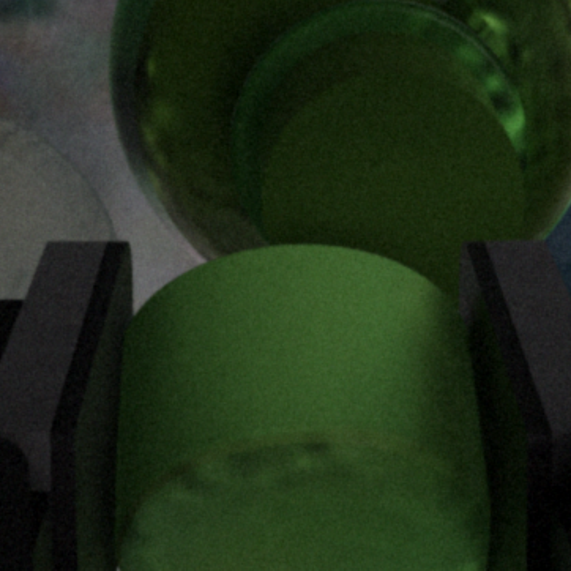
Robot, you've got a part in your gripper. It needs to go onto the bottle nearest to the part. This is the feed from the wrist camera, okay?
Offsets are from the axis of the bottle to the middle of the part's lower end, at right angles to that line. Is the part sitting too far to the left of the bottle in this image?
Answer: Yes
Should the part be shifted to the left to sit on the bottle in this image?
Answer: No
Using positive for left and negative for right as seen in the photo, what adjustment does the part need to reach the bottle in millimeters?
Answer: -11 mm
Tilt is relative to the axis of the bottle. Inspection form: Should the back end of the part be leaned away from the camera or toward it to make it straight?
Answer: The back end should be leaned 29° toward the camera.
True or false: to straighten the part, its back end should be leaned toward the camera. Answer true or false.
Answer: true
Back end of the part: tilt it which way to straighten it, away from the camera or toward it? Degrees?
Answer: Toward the camera, 29°
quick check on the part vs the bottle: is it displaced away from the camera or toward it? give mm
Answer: away from the camera, 2 mm
